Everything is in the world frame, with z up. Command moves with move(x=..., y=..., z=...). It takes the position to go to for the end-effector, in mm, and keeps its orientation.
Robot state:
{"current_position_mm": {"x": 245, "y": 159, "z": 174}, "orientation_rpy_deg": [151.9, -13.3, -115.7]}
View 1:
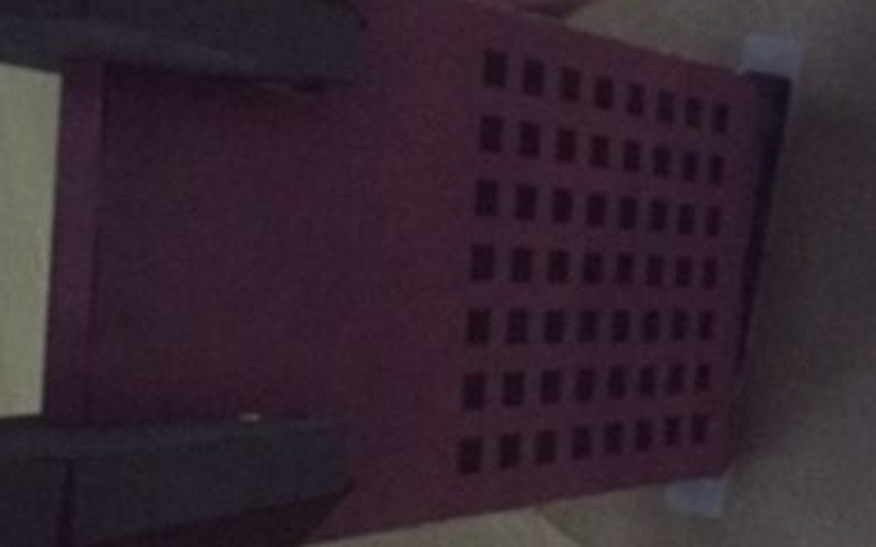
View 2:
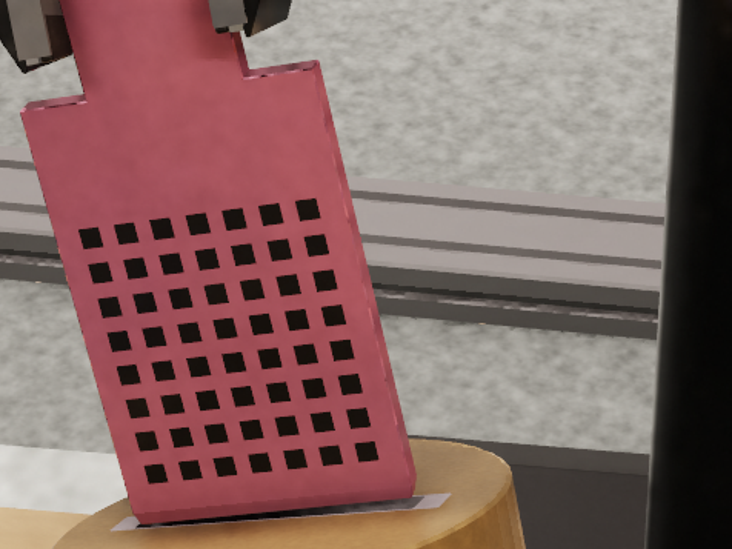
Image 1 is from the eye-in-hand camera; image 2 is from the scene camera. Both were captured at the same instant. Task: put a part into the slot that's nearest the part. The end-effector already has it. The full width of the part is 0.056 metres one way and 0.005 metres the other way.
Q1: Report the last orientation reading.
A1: [151.9, -13.3, -115.7]
